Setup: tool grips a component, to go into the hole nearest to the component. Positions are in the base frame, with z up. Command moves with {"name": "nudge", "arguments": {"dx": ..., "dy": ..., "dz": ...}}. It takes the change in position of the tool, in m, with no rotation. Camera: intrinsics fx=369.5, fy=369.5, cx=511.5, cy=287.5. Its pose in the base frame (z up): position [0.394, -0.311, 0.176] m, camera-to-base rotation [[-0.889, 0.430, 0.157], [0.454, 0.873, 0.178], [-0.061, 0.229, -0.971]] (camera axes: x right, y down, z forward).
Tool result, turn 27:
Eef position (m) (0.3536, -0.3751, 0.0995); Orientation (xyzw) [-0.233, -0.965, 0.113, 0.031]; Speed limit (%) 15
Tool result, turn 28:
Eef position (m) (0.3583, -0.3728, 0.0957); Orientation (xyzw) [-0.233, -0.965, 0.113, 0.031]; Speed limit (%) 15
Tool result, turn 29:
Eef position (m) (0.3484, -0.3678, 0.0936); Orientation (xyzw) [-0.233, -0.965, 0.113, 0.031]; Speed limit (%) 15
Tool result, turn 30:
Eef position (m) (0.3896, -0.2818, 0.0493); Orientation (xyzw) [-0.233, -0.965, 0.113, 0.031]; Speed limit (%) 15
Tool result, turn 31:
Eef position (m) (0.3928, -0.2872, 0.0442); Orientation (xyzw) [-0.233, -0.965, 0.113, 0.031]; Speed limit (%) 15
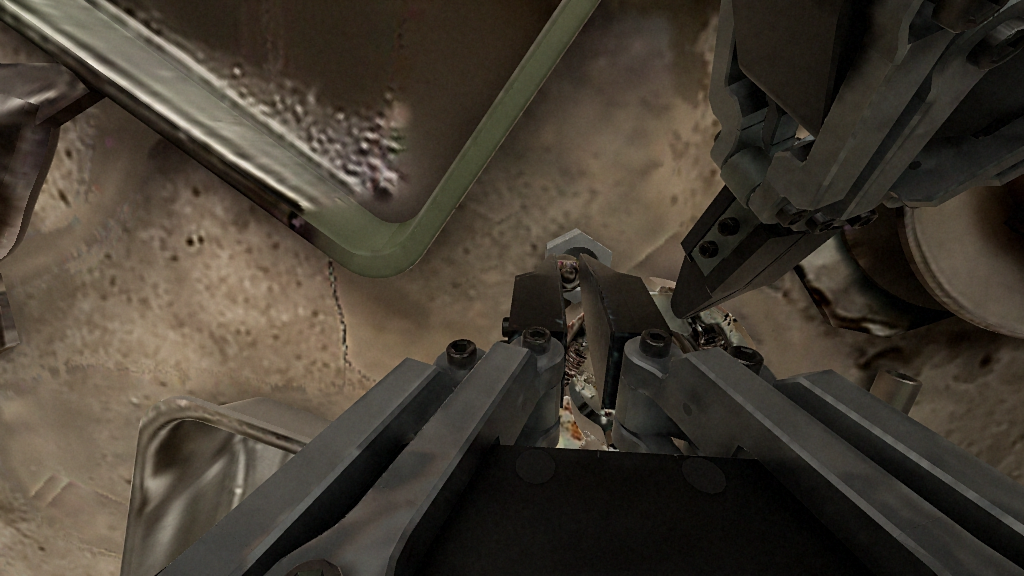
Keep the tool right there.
{"name": "nudge", "arguments": {"dx": 0.0000, "dy": 0.0000, "dz": 0.0000}}

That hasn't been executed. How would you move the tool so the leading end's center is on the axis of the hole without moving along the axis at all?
{"name": "nudge", "arguments": {"dx": -0.0060, "dy": 0.0048, "dz": 0.0000}}

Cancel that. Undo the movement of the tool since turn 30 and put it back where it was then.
{"name": "nudge", "arguments": {"dx": -0.0032, "dy": 0.0054, "dz": 0.0051}}
